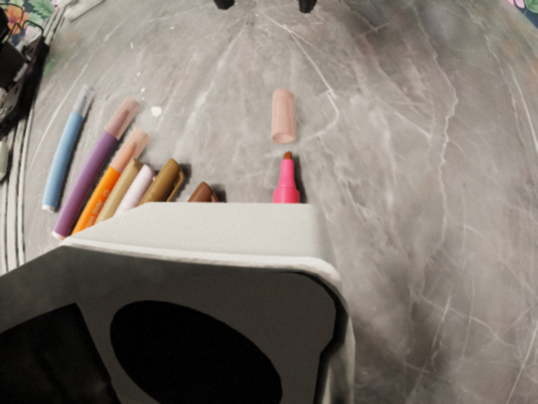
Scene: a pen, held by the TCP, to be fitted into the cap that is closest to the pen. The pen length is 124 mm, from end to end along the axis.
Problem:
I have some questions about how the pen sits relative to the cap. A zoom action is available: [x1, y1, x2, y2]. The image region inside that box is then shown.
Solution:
[240, 110, 340, 210]
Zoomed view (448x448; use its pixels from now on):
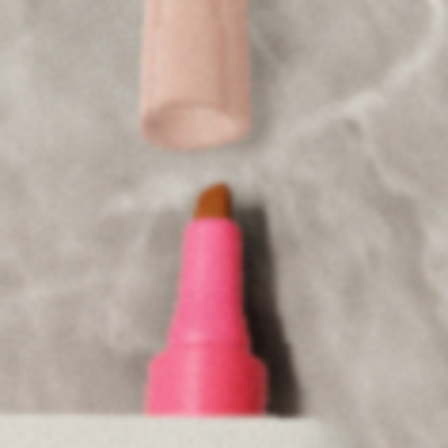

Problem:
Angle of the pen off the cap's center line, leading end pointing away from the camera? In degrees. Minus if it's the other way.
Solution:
1

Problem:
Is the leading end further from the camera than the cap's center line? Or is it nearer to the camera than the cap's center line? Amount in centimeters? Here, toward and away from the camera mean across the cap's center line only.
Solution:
Further, 0.03 cm

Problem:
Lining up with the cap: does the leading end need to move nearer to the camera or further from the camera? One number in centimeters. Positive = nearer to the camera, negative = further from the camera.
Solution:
0.03

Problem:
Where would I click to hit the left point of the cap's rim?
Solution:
(153, 126)

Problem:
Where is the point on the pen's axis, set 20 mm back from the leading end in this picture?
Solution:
(212, 316)

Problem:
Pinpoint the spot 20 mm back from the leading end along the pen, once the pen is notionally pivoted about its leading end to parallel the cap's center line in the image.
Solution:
(217, 318)

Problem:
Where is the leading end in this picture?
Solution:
(218, 182)

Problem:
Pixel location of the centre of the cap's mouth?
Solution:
(191, 126)

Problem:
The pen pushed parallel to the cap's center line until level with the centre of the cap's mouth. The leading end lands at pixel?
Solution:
(217, 127)
